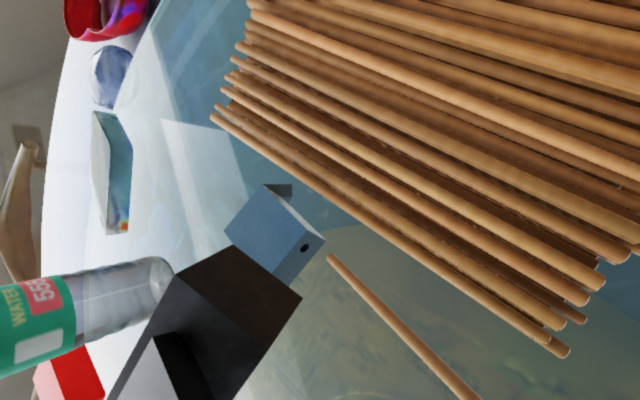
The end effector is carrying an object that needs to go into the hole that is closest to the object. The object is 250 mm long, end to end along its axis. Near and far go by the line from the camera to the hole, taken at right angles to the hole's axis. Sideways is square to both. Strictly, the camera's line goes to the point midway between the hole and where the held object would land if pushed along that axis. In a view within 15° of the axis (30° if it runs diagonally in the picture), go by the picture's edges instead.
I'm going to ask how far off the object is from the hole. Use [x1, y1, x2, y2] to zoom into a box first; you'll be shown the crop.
[280, 200, 380, 300]
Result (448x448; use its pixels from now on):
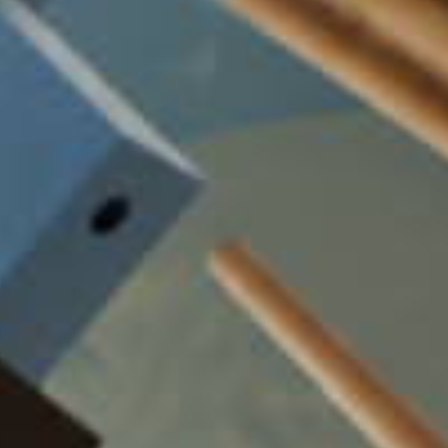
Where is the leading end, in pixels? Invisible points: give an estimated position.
(219, 250)
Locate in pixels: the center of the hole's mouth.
(110, 215)
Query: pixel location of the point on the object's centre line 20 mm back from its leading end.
(328, 360)
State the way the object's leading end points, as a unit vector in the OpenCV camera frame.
[-0.64, -0.57, 0.51]
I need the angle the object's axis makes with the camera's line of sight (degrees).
68
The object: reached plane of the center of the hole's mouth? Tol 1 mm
No
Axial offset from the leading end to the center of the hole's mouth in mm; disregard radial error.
13.8 mm
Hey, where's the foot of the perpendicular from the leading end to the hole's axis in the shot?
(172, 282)
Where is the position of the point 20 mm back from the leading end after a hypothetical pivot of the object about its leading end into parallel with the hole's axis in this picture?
(323, 355)
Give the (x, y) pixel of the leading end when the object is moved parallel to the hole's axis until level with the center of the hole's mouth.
(156, 186)
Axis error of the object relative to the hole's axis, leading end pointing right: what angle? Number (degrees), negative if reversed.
0
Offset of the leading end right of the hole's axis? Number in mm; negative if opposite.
7.1
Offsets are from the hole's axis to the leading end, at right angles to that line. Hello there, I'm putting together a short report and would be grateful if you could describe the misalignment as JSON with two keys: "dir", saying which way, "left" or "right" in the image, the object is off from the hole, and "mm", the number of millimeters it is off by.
{"dir": "right", "mm": 7.1}
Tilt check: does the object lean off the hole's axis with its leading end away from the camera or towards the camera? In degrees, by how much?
6° towards
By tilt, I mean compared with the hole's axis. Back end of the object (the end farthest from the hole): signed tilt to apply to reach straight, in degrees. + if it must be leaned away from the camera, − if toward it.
-6°
